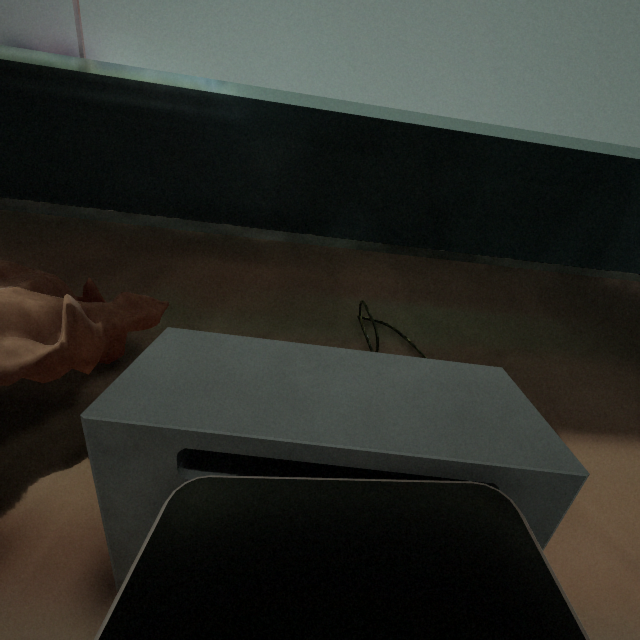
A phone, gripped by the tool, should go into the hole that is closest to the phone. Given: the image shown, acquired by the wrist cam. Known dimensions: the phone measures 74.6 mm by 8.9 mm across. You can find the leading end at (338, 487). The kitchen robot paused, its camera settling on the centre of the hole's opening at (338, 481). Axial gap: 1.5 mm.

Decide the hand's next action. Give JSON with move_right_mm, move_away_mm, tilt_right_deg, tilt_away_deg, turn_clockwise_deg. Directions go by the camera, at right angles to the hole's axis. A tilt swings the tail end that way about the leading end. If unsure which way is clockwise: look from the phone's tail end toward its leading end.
{"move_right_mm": -0.1, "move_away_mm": 0.0, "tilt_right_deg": 1, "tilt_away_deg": 1, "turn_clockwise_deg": 8}
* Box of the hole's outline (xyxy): [177, 450, 499, 511]
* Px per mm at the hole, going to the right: 4.3
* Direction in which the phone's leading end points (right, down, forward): [0.04, -0.40, 0.92]
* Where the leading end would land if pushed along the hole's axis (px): (338, 481)
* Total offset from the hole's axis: 0 mm
